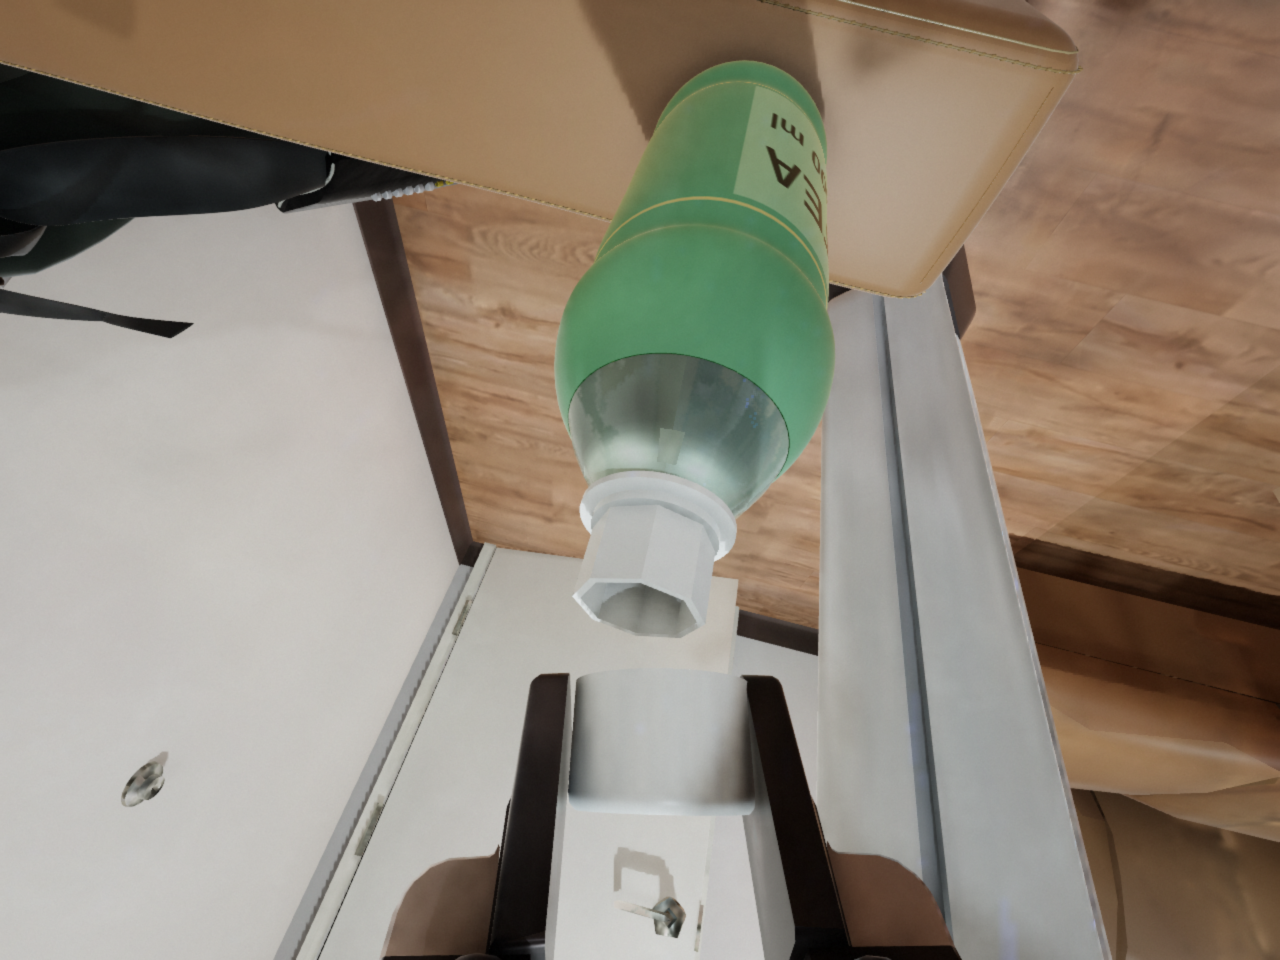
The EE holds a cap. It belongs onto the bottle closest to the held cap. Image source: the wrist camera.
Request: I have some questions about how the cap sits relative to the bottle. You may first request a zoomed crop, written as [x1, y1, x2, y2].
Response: [470, 500, 890, 920]
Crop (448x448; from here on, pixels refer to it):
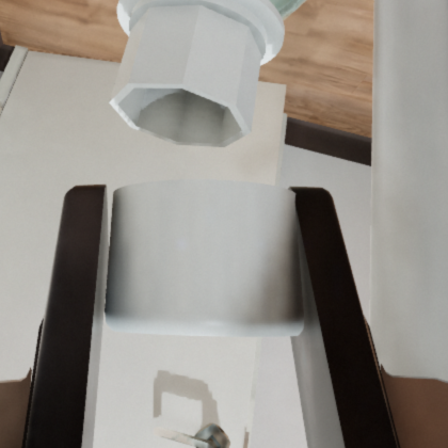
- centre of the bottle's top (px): [179, 118]
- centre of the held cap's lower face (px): [204, 196]
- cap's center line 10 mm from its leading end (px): [204, 264]
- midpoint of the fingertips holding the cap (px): [201, 222]
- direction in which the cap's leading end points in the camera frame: [0.02, -0.87, 0.49]
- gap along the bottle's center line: 11 mm
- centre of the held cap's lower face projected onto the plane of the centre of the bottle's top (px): [216, 135]
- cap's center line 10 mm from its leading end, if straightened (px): [192, 261]

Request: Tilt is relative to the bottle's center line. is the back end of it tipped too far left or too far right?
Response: right

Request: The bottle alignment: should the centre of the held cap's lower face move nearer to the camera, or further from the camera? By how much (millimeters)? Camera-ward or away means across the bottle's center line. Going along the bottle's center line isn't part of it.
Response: nearer, 4 mm

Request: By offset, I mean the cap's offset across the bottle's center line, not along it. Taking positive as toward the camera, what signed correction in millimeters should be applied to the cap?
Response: +4 mm

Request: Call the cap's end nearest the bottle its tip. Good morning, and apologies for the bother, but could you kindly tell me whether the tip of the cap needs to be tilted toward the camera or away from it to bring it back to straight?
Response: Away

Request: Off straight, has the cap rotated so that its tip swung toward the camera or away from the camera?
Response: Toward the camera
